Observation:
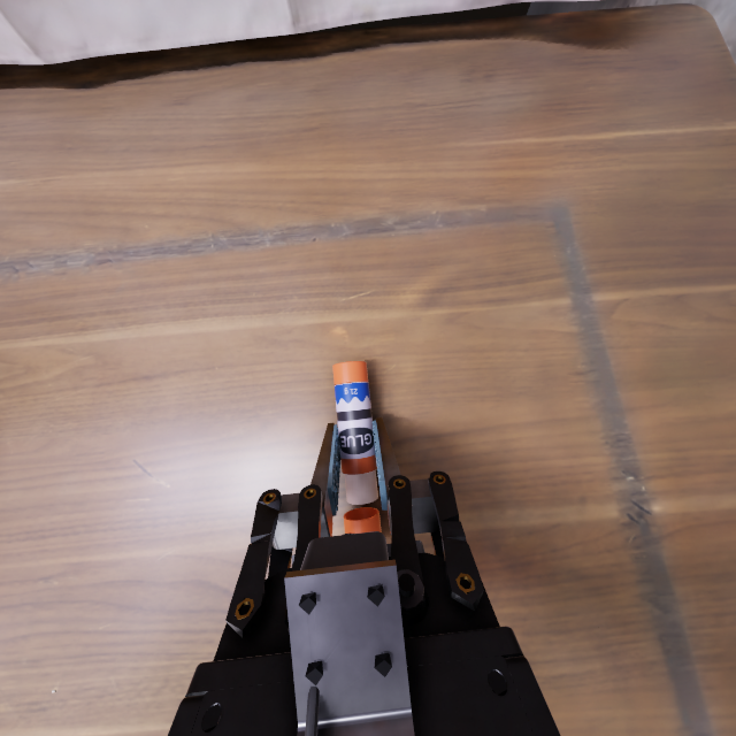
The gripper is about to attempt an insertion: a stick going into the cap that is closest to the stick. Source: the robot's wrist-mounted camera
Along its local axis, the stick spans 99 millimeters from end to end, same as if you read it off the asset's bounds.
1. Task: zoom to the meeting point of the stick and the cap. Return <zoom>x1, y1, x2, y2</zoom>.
<zoom>260, 380, 440, 560</zoom>
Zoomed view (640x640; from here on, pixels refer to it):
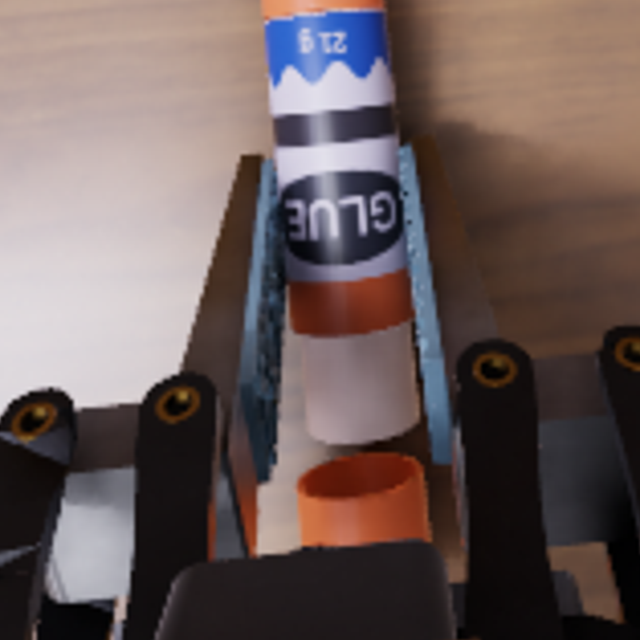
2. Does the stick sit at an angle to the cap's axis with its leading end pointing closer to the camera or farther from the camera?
Farther
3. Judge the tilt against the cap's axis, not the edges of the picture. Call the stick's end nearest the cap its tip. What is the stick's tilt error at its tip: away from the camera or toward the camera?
The tip is off by 3° away from the camera.
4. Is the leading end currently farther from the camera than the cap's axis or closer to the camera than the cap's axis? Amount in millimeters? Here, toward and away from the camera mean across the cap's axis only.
Unclear from this view: probably between 6.0 mm closer and 5.0 mm farther. A closer look or another angle would help.
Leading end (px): (364,421)
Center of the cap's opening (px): (359,475)
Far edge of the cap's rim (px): (357,456)
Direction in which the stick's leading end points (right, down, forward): [0.10, 0.99, -0.13]
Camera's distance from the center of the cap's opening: 21.7 cm
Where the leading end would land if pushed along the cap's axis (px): (369,476)
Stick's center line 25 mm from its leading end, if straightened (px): (351,293)
